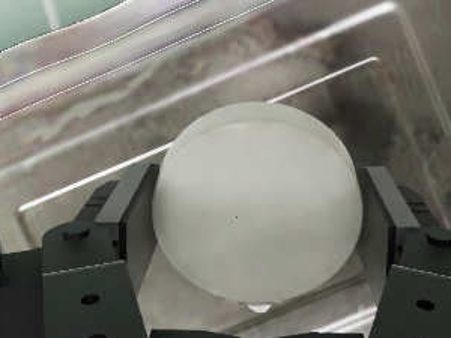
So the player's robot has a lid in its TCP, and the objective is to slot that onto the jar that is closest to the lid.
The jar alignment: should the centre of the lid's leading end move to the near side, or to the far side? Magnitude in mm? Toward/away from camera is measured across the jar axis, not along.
far side, 18 mm

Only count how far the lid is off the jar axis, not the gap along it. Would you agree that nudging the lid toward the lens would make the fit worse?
Yes

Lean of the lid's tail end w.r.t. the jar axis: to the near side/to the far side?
far side

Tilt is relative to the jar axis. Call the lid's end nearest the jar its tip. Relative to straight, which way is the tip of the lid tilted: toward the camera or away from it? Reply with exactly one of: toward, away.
toward

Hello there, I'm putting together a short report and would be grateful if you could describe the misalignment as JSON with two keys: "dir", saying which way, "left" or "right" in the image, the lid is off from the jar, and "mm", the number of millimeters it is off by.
{"dir": "right", "mm": 1}

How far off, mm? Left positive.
-1 mm

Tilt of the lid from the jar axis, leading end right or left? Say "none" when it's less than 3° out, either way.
none
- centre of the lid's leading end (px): (257, 192)
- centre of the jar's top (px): (255, 233)
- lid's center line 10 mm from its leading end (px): (257, 214)
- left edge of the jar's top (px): (177, 235)
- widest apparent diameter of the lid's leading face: 198 px
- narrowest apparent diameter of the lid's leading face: 172 px
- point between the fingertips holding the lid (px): (257, 205)
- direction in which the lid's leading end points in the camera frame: [0.00, -0.30, 0.95]
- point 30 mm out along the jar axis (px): (256, 290)
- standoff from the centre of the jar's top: 13 mm
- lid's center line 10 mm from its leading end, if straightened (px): (258, 207)
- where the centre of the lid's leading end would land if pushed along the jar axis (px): (257, 174)
